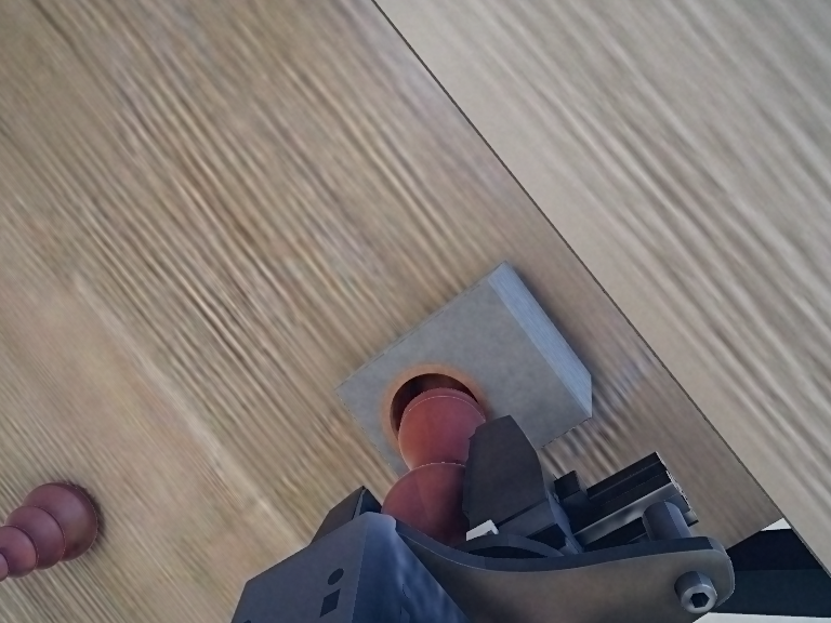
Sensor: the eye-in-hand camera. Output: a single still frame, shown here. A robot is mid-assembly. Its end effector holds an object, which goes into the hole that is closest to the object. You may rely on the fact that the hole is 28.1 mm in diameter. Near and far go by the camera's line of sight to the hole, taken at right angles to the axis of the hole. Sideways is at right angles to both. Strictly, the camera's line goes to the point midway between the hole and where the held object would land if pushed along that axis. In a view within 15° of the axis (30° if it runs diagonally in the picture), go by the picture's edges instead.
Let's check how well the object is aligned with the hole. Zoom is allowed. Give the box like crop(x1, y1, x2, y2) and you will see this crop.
crop(280, 290, 580, 590)
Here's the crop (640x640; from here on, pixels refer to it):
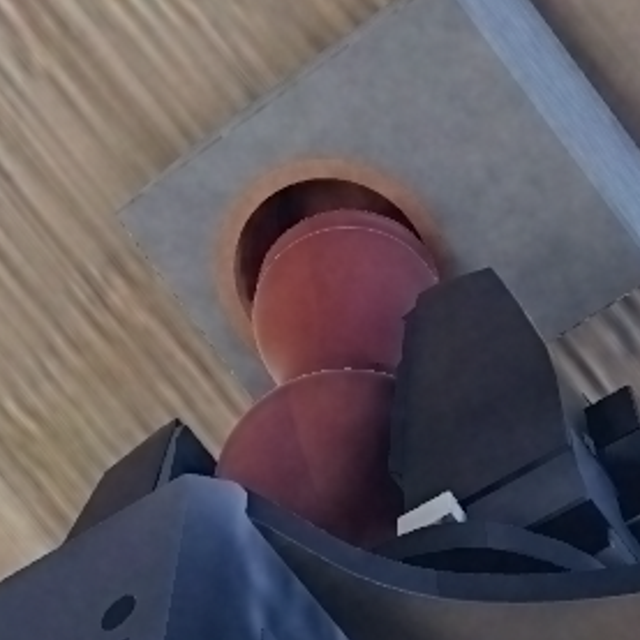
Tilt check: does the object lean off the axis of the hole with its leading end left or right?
left
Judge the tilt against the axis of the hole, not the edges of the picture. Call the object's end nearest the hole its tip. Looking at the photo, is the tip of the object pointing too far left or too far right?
It's pointing too far left.
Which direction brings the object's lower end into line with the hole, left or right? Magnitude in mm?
left, 3.0 mm
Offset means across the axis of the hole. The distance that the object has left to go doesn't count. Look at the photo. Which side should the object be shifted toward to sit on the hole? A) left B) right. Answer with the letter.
A
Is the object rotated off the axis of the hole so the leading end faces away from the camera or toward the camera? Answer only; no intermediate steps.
toward
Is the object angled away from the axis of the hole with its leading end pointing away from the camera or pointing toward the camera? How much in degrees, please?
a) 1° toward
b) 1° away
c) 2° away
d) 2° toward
d
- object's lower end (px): (348, 289)
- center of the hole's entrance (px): (331, 275)
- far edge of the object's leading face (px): (305, 359)
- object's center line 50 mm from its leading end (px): (351, 516)
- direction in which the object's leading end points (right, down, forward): [0.03, -0.33, 0.94]
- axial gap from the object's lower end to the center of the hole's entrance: 4.4 mm
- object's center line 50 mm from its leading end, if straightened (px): (257, 447)
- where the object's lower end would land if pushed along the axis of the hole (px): (354, 278)
